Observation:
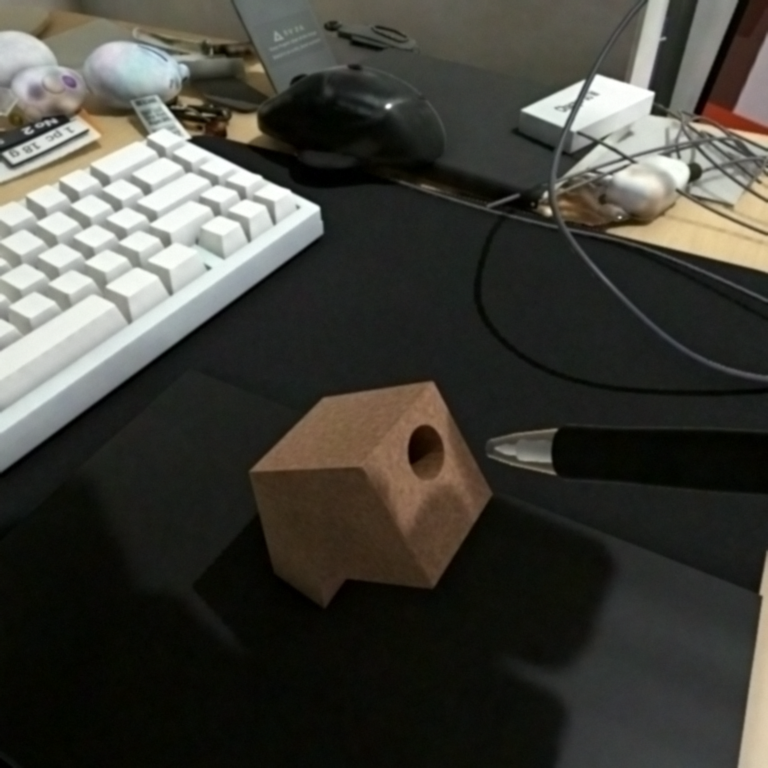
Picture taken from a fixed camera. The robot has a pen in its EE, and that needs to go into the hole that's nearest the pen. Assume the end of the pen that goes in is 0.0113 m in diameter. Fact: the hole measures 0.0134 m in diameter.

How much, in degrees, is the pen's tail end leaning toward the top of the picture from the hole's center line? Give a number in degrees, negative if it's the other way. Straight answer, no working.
-6

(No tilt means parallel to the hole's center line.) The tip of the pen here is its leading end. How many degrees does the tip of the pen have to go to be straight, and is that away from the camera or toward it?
4°, away from the camera

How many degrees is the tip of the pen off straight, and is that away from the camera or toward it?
4°, toward the camera

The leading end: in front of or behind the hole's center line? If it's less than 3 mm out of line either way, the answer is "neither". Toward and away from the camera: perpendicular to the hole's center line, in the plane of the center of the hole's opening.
neither

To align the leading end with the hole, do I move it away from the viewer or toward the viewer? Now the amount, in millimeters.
Away, 0.3 mm

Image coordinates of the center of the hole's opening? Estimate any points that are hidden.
[426, 452]

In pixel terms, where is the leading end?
[489, 448]

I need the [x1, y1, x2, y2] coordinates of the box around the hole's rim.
[407, 424, 444, 481]

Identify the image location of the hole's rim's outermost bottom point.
[428, 481]

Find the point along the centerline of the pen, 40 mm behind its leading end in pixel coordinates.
[681, 458]

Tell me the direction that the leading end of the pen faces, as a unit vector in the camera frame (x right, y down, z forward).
[-0.77, 0.01, 0.64]

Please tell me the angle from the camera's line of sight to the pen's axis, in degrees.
59°

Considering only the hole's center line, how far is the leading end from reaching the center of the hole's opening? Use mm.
18.3 mm

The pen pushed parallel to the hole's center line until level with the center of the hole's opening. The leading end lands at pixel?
[425, 452]

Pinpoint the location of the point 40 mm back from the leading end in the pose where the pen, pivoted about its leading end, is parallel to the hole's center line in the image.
[675, 437]
